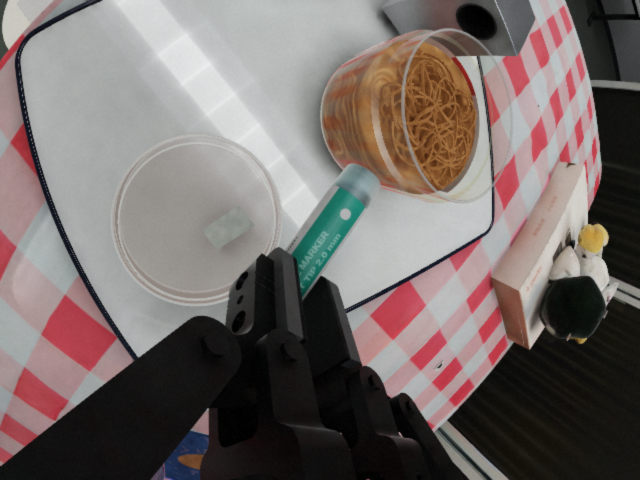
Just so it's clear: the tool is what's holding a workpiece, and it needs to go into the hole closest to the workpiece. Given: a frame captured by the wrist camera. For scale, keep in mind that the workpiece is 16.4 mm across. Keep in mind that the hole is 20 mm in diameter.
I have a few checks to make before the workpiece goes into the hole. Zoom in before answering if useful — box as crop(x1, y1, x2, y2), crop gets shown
crop(200, 0, 570, 370)
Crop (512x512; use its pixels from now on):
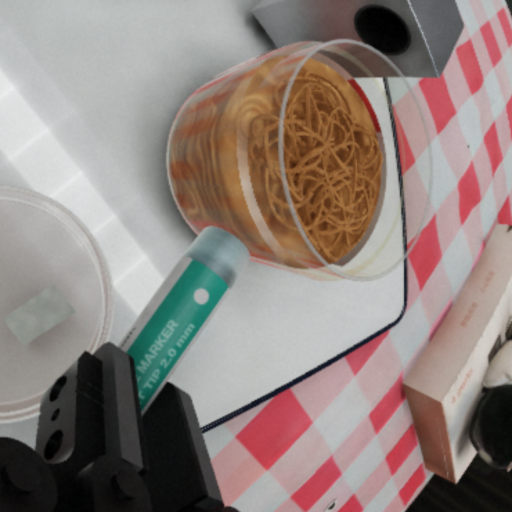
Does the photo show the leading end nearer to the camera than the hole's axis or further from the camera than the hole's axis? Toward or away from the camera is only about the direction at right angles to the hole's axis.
further
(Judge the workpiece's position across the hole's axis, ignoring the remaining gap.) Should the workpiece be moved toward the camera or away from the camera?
toward the camera
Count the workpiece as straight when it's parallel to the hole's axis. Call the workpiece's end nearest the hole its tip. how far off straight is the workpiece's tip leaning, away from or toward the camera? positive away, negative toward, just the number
+4°
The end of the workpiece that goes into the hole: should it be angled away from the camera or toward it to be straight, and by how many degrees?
Toward the camera, 4°
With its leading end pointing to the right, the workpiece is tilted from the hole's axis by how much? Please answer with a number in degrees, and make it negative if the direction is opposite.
-1
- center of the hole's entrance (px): [382, 30]
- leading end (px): [228, 241]
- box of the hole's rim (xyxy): [356, 7, 407, 52]
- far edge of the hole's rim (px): [371, 45]
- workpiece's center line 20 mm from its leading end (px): [188, 298]
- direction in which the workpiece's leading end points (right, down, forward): [0.58, -0.81, 0.07]
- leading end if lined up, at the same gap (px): [233, 232]
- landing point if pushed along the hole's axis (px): [372, 45]
